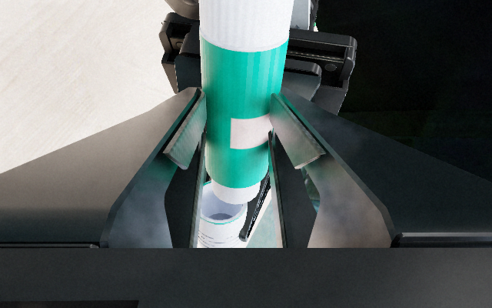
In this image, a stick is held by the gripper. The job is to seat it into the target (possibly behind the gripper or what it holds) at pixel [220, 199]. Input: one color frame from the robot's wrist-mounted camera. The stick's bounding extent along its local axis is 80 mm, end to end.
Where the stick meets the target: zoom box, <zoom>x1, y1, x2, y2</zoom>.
<zoom>70, 8, 370, 308</zoom>
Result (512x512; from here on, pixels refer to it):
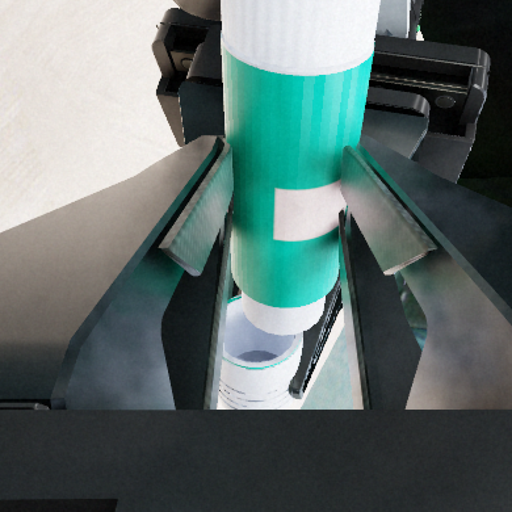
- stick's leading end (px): [283, 301]
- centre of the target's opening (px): [256, 327]
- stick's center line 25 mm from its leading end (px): [287, 225]
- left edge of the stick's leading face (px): [241, 300]
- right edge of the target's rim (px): [297, 328]
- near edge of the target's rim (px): [255, 362]
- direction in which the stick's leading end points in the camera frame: [-0.06, 0.70, 0.72]
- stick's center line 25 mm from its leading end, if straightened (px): [286, 227]
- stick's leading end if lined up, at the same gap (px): [256, 292]
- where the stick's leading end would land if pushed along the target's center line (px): [281, 336]
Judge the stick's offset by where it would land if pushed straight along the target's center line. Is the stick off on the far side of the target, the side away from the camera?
No
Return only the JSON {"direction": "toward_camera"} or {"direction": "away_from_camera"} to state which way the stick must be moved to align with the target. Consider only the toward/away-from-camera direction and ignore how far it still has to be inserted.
{"direction": "away_from_camera"}
